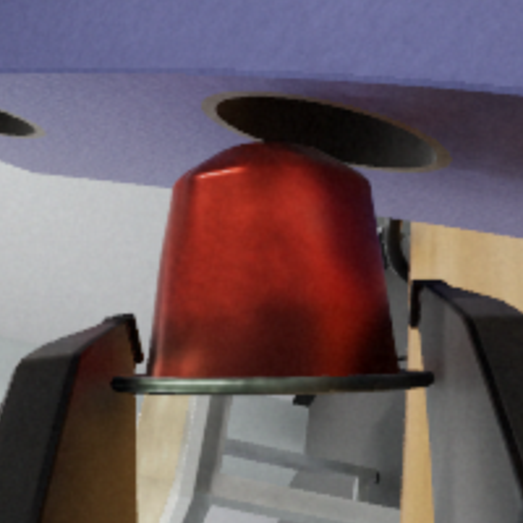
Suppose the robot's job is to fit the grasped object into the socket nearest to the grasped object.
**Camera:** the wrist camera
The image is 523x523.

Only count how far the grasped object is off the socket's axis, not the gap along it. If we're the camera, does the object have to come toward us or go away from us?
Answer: away from us
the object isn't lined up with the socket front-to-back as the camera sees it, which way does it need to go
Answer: back, away from the camera
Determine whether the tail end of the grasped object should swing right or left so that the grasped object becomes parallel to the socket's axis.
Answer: left
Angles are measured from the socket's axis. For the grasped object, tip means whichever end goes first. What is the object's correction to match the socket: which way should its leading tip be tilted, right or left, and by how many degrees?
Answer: Right, 14 degrees
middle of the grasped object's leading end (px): (268, 152)
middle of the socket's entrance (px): (325, 134)
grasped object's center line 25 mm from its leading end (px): (272, 366)
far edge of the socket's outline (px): (317, 157)
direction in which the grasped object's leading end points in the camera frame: [-0.02, -1.00, 0.00]
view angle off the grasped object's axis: 77 degrees
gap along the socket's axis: 4.6 mm
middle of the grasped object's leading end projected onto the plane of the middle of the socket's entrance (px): (276, 115)
